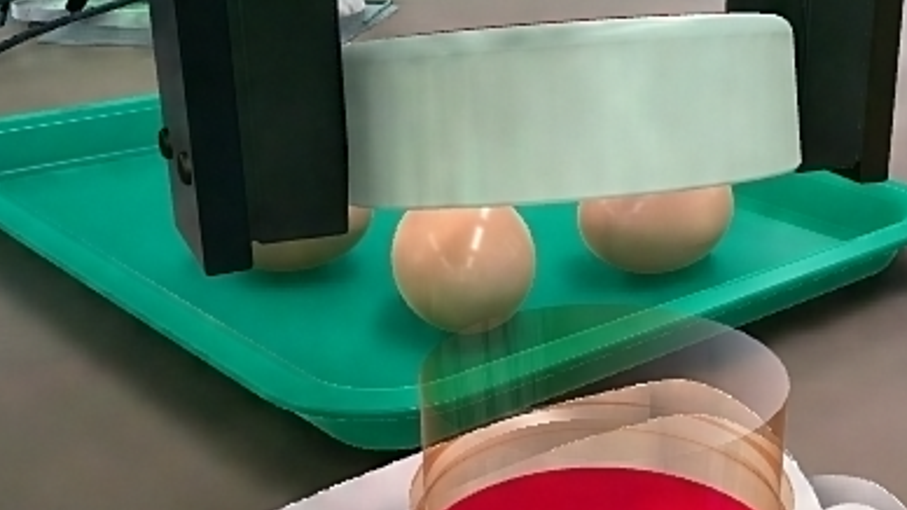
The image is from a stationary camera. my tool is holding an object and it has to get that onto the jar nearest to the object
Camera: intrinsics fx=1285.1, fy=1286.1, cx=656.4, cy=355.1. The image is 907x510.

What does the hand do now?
Tilt the object's back end 5.2 degrees right and 12.2 degrees toward the camera, pivoting on its leading end. Move the object 4.1 mm right and 1.6 mm toward the camera. Then push it straight on.
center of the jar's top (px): (605, 370)
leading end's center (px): (573, 181)
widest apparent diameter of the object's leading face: 460 px
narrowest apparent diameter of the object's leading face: 36 px
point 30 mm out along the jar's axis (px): (607, 142)
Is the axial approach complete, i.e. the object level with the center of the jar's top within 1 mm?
no
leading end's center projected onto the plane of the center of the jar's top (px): (573, 365)
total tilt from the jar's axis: 13.2 degrees
